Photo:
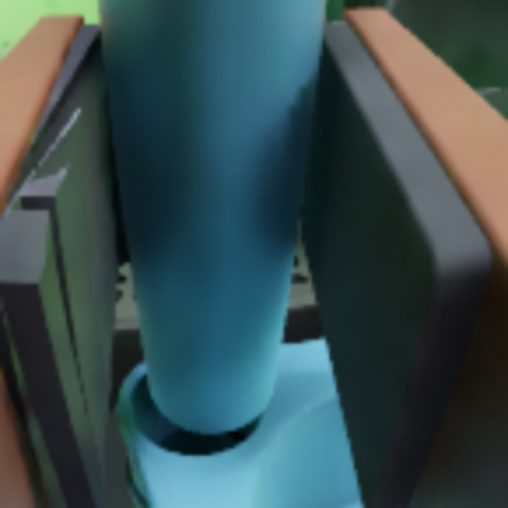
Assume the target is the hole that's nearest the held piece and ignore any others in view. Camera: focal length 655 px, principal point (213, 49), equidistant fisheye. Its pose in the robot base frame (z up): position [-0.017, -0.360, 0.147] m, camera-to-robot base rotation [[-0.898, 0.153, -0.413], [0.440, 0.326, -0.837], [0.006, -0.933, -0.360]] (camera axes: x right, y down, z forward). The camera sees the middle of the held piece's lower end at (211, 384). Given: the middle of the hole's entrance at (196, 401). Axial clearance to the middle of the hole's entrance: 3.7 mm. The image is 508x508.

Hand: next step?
Swing the held piece's rear end 8° farther from the camera, pivoting on its leading end. Shift the held piece 2.1 mm left. Then push it straight in.

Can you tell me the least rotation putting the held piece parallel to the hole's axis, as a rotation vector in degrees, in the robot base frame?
[7, -4, 0]

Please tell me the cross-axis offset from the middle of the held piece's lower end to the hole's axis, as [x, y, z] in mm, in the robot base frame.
[2.1, -0.6, 0.0]

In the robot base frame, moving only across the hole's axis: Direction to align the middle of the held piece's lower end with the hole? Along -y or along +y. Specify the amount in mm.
-y, 0.6 mm

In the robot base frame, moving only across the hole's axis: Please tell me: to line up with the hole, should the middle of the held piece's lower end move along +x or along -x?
+x

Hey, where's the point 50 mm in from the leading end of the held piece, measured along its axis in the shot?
(211, 89)

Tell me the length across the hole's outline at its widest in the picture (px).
133 px

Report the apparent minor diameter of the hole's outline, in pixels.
100 px

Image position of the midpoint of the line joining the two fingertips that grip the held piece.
(214, 140)

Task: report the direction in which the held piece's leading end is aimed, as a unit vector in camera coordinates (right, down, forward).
[0.00, 0.88, 0.48]

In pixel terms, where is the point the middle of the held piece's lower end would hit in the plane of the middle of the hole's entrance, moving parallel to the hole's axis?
(211, 399)

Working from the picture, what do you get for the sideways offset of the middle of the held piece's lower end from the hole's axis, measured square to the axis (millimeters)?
2.1 mm
